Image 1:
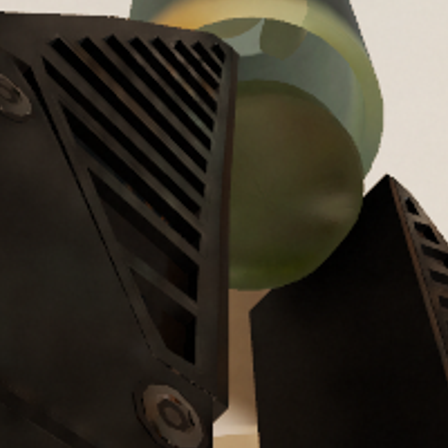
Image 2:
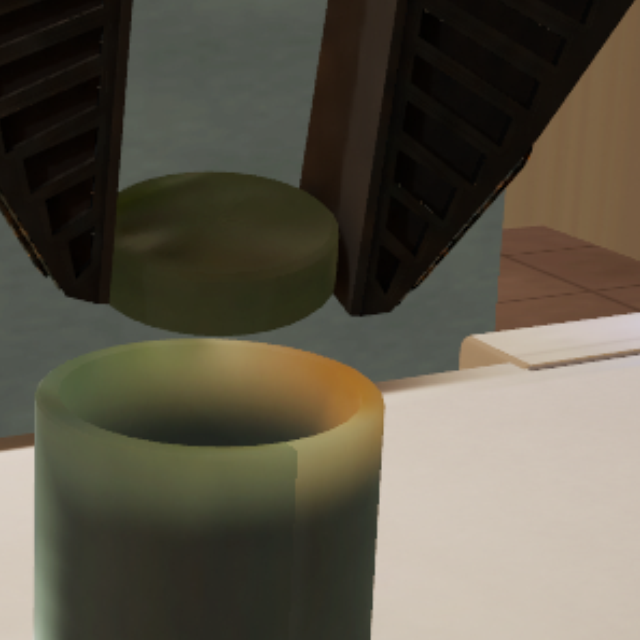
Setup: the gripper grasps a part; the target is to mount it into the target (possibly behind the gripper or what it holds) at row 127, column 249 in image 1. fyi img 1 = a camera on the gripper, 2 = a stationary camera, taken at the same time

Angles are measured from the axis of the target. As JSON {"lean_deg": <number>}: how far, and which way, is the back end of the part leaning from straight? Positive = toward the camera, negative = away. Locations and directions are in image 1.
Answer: {"lean_deg": 7}
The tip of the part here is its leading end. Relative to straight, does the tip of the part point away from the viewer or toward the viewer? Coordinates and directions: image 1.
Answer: away
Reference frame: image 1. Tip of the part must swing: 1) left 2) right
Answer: 2
